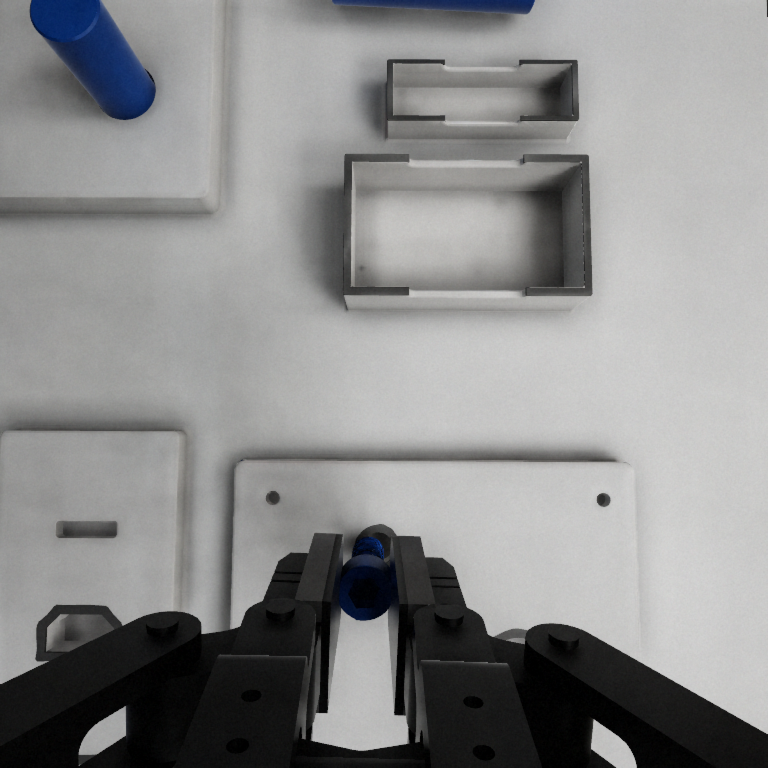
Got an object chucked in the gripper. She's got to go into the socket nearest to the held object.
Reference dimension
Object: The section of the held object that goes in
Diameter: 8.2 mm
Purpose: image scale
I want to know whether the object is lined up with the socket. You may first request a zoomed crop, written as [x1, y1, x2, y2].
[310, 520, 410, 620]
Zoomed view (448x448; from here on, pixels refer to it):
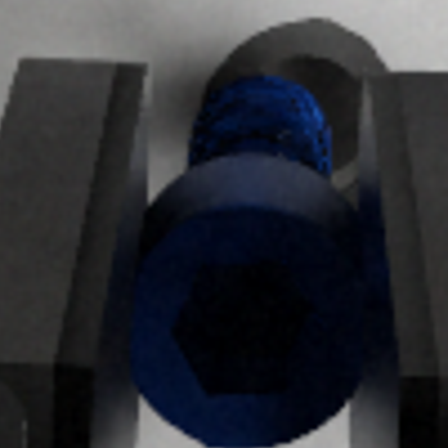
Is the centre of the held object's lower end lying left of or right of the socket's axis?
left
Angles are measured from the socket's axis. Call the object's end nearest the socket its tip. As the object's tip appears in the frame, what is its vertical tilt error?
Tip tilted up
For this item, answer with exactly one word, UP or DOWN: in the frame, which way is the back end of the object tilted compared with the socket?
DOWN
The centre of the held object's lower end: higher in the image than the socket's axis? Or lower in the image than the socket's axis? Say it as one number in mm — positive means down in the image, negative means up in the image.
0
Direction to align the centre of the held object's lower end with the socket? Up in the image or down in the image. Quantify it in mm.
0 mm
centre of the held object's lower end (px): [260, 140]
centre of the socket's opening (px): [303, 129]
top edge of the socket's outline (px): [303, 54]
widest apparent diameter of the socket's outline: 149 px
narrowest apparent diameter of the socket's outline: 144 px
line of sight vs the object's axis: 19°
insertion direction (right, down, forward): [0.00, 0.10, 0.99]
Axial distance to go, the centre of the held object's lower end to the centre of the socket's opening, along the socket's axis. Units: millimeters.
Can't tell exactly when looking along the axis: about 0 to 6 mm. A side view would settle it.
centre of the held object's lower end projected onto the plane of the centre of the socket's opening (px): [262, 132]
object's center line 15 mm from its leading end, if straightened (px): [252, 182]
